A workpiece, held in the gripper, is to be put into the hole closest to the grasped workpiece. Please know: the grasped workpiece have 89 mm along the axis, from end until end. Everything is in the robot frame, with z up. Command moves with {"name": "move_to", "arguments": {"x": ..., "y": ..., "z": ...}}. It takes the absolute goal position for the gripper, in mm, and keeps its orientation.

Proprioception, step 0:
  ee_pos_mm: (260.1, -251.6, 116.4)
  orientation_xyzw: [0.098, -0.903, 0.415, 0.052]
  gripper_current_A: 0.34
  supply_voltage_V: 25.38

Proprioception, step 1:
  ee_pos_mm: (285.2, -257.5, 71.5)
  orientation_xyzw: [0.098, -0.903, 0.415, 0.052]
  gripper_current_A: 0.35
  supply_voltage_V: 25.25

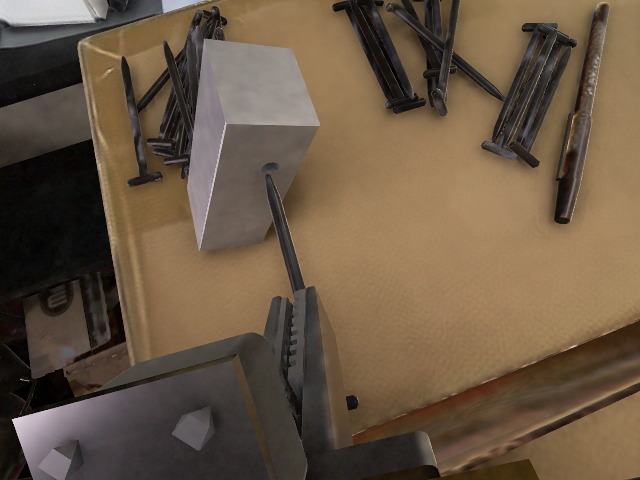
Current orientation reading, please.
[0.098, -0.903, 0.415, 0.052]
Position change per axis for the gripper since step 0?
(25.1, -5.9, -44.9)
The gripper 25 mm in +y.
{"name": "move_to", "arguments": {"x": 285.2, "y": -232.5, "z": 71.5}}
